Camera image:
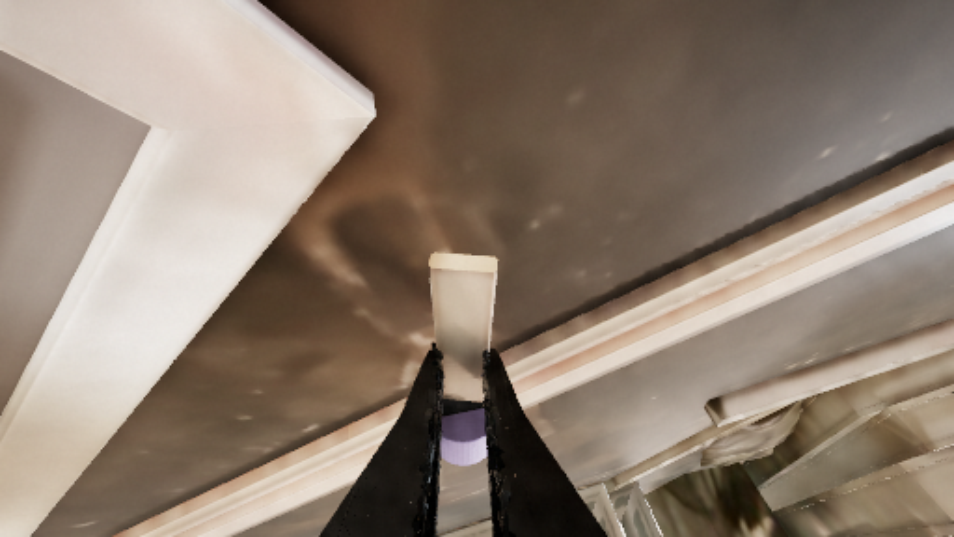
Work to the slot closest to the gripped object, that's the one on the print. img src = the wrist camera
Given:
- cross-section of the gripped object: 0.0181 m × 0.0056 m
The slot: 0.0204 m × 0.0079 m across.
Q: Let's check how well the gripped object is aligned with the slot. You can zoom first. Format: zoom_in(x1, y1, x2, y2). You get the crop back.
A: zoom_in(400, 240, 590, 430)
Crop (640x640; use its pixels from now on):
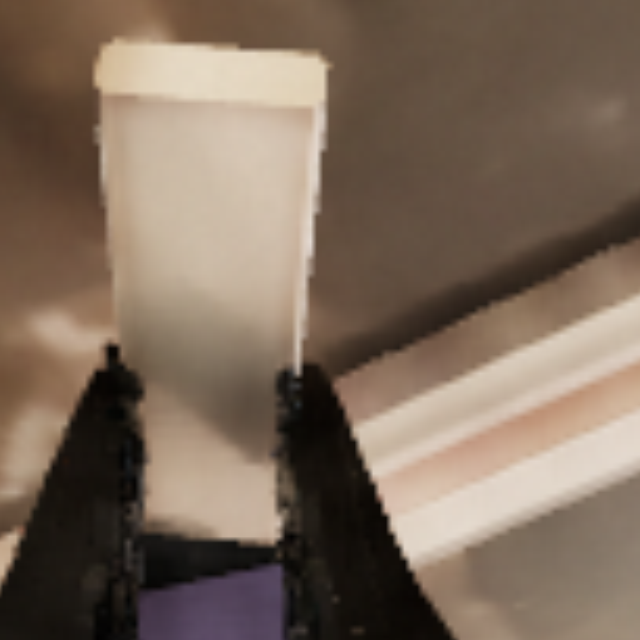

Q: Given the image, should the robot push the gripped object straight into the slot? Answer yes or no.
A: No. Turn the gripped object 17° counterclockwise, as seen from its tail end. Then slide it straight in.

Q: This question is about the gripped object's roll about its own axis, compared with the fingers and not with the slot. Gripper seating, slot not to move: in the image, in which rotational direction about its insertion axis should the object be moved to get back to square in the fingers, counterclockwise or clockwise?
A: Counterclockwise

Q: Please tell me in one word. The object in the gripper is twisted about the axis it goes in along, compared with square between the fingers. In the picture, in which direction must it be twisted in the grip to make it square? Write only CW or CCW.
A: CCW
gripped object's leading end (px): (210, 516)
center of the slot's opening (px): (213, 544)
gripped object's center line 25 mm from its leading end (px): (210, 418)
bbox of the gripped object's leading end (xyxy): [135, 488, 283, 543]
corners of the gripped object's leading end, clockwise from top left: (141, 488), (283, 500), (281, 543), (135, 531)
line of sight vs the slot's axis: 23°
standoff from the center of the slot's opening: 8.0 mm
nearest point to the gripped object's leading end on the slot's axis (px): (213, 518)
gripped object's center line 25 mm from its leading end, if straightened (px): (210, 417)
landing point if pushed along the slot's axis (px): (210, 542)
